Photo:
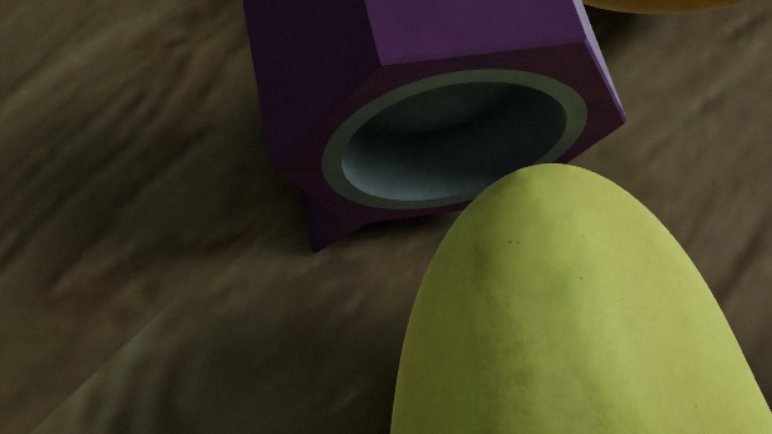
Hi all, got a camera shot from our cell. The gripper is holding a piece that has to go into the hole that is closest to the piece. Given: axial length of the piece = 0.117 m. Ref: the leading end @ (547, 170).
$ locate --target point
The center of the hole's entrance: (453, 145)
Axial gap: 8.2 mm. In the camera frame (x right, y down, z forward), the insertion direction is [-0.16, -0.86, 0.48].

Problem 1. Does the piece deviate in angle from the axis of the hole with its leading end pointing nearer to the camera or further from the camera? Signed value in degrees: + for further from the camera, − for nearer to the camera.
-2
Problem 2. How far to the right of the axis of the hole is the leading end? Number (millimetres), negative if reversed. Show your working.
Leading end at (547, 170), hole at (453, 145)
Gap along the axis ≈ 8.2 mm
Pushed straight in, it lands at (532, 125)
Its miss has a component of 81.5 px to the right
Scale that way ≈ 6.43 px/mm
Offset = 81.5 / 6.43 = 12.7 mm
Answer: +12.7
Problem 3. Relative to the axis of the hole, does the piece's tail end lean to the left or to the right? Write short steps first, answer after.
Leading end at (547, 170)
30 mm back along its center line: (563, 364)
If it were straight, that would be at (607, 357)
The difference has a component of 44.7 px to the left
At about 7.3 px/mm, that's 44.7 / 7.3 = 6.1 mm
Its tail end leans asin(6.1 / 30) = 12° that way, so its leading end points to the right
Answer: Left
